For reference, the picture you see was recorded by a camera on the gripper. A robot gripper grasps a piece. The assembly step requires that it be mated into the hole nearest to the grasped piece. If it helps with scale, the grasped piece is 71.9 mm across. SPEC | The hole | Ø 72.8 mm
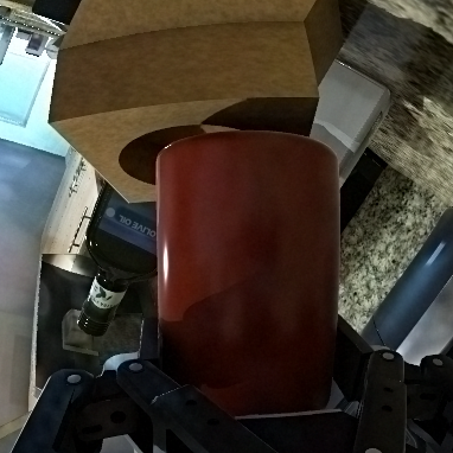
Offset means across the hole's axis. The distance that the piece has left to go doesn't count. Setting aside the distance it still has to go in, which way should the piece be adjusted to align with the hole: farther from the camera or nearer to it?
Farther
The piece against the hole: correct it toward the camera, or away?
away
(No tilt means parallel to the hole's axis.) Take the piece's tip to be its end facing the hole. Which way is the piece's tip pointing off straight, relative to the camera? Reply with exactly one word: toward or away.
toward
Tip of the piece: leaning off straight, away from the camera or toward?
Toward
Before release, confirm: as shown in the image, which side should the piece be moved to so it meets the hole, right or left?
Left
